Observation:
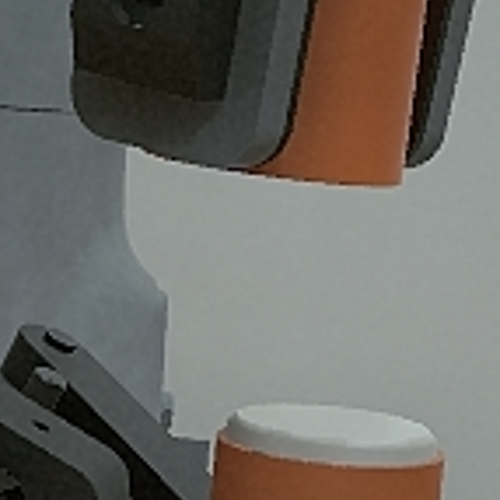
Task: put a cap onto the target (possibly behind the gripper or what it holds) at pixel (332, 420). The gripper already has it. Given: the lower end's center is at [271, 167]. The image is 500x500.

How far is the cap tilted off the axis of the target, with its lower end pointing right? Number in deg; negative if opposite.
-2
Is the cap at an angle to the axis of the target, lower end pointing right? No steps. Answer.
no
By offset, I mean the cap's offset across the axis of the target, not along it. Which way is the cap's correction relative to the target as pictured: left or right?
Right
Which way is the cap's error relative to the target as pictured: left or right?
Left
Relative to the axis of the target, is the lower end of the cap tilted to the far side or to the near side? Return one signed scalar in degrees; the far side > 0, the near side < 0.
+2
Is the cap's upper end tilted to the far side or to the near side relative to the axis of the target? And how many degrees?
2 degrees to the near side
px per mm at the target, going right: 9.3
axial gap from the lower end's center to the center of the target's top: 26.1 mm
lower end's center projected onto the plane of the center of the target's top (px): [251, 412]
